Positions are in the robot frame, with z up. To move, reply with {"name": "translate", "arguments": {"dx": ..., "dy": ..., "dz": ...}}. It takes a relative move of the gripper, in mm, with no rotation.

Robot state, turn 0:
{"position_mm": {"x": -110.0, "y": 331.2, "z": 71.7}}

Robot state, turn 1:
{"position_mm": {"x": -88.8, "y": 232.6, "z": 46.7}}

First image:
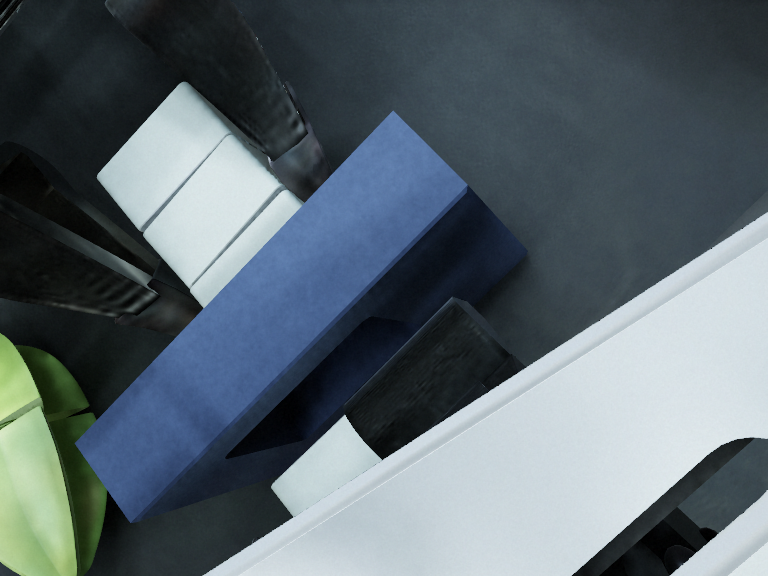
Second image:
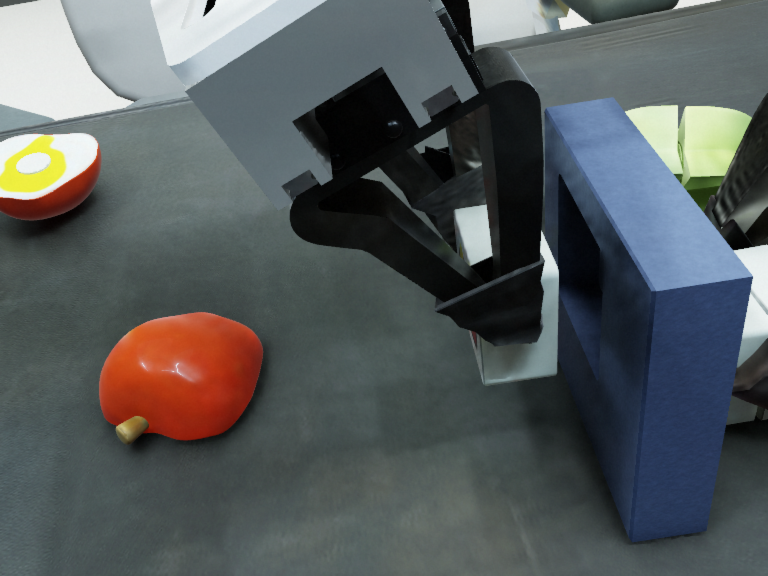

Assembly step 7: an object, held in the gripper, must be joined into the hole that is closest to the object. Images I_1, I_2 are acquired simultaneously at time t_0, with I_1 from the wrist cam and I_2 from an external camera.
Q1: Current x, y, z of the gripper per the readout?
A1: {"x": -88.8, "y": 232.6, "z": 46.7}
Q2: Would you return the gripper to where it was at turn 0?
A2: {"name": "translate", "arguments": {"dx": -21.2, "dy": 98.6, "dz": 25.0}}
